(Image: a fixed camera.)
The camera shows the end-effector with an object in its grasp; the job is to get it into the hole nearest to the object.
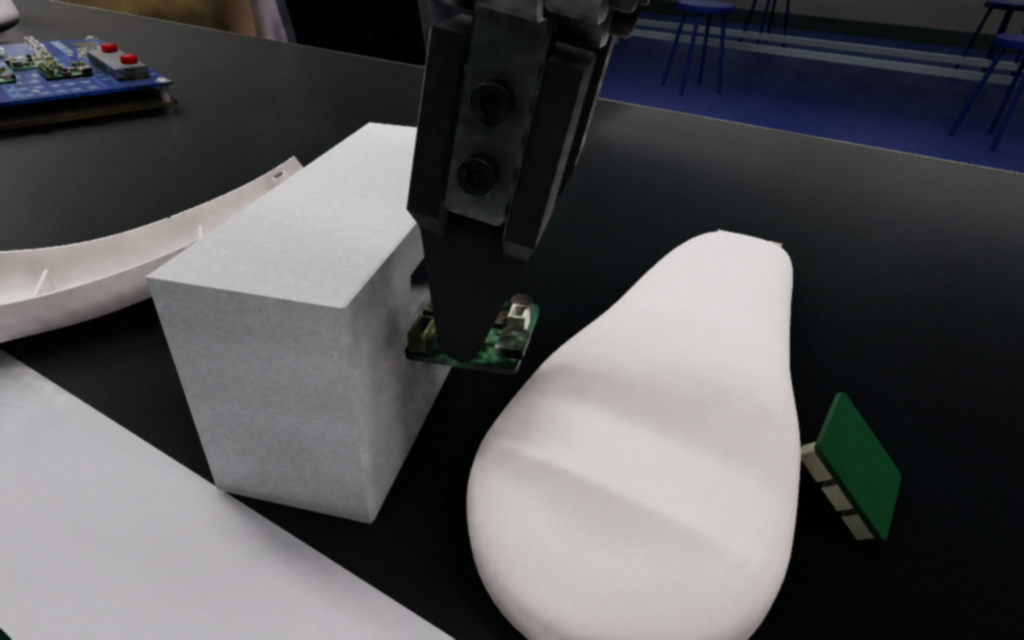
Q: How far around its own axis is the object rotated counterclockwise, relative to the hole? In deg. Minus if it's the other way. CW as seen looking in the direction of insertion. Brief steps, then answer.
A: Across its leading end, its midline runs from (422,303) to (424,325)
Matched to the hole, that would run from (422,303) to (424,325)
So it's rolled about 0°
Final answer: 0
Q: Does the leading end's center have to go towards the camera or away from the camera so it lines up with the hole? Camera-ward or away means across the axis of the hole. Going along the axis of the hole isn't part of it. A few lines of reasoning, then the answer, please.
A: Leading end at (423,314), hole at (431,267)
Gap along the axis ≈ 3.1 mm
Pushed straight in, it lands at (409,312)
Its miss has a component of 15.5 px towards the camera
Scale that way ≈ 1.43 px/mm
Offset = 15.5 / 1.43 = 10.8 mm
Final answer: away
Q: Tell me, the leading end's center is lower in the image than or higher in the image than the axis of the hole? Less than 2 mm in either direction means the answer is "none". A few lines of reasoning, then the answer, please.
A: Leading end at (423,314), hole at (431,267)
Gap along the axis ≈ 3.1 mm
Pushed straight in, it lands at (409,312)
Its miss has a component of 48.4 px down in the image
Scale that way ≈ 4.52 px/mm
Offset = 48.4 / 4.52 = 10.7 mm
Final answer: lower
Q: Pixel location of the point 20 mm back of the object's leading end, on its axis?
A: (514,327)
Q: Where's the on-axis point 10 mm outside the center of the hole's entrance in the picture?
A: (473,273)
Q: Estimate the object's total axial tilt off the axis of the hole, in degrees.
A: 2 degrees
